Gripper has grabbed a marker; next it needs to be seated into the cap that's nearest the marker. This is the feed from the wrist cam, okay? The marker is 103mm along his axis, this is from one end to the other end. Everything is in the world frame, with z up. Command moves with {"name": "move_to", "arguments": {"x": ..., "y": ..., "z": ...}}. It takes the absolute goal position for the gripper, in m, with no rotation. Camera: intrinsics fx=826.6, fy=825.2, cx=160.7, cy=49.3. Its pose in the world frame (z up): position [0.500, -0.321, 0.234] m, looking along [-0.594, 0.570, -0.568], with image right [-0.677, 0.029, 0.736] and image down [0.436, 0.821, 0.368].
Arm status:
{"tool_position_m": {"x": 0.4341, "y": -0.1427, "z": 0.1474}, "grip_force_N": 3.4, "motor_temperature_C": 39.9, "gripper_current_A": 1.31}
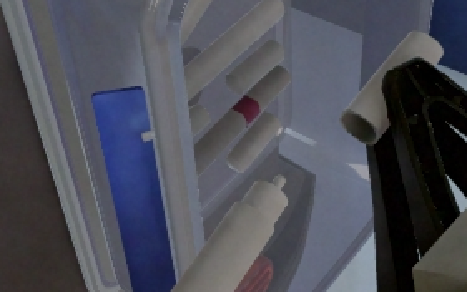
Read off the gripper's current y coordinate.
-0.1427 m

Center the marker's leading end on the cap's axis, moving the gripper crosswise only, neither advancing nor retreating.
{"name": "move_to", "arguments": {"x": 0.4326, "y": -0.1375, "z": 0.1534}}
